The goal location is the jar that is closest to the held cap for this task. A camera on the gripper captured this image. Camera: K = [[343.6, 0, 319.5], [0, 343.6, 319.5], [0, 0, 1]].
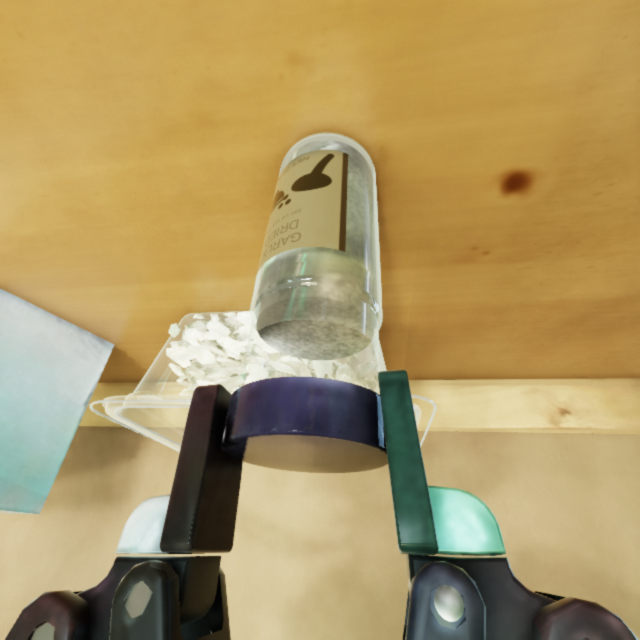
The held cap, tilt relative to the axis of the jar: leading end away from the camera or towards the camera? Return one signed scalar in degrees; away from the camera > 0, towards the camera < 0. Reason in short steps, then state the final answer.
Leading end at (310, 409)
10 mm back along its center line: (307, 445)
If it were straight, that would be at (307, 445)
The difference has a component of 0.1 px away from the camera
At about 0.96 px/mm, that's 0.1 / 0.96 = 0.1 mm
Its rear end leans asin(0.1 / 10) = 1° that way, so its leading end points towards the camera
Answer: -1

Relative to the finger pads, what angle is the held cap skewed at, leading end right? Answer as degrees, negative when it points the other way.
3

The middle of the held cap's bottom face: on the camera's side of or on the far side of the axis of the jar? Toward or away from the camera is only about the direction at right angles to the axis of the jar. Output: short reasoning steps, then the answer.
Leading end at (310, 409), jar at (314, 333)
Gap along the axis ≈ 23.3 mm
Pushed straight on, it lands at (316, 338)
Its miss has a component of 4.9 px away from the camera
Scale that way ≈ 1.65 px/mm
Offset = 4.9 / 1.65 = 3.0 mm
Answer: Far side
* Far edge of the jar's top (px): (312, 360)
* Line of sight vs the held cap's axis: 71°
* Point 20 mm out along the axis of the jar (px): (310, 393)
